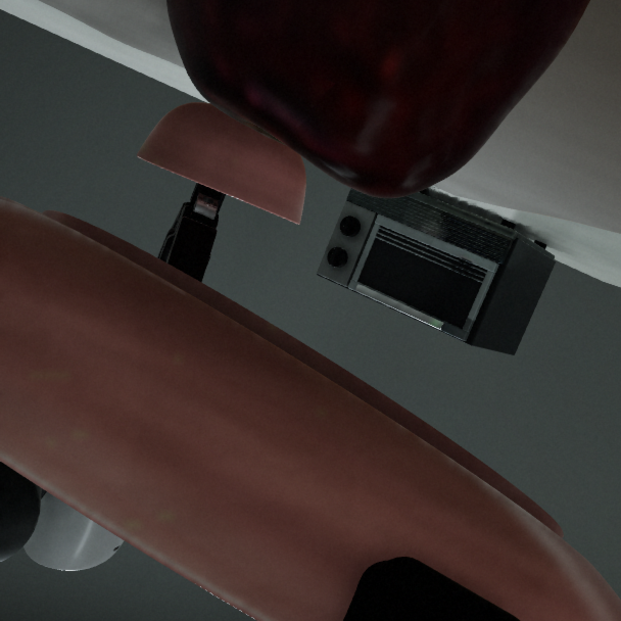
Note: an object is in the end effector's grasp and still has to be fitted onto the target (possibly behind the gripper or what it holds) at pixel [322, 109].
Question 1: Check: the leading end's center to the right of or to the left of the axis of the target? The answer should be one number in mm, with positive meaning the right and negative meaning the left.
16.8

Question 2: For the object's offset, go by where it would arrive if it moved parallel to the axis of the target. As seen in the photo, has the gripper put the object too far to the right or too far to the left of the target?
It has put it too far to the right.

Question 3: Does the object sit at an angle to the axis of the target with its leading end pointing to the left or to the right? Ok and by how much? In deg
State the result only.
10.5 degrees right

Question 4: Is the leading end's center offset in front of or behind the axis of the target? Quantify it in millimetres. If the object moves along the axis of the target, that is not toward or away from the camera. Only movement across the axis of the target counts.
17.9 mm behind

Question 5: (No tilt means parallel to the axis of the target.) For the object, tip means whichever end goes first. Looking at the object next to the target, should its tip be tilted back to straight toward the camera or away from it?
Its tip should be tilted back toward the camera.

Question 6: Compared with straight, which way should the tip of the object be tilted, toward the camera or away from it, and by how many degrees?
Toward the camera, 13.9°
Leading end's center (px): [307, 382]
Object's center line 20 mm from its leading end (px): [255, 463]
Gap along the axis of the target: 50.8 mm
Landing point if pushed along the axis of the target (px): [400, 153]
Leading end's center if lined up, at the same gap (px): [222, 365]
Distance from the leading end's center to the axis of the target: 24.6 mm
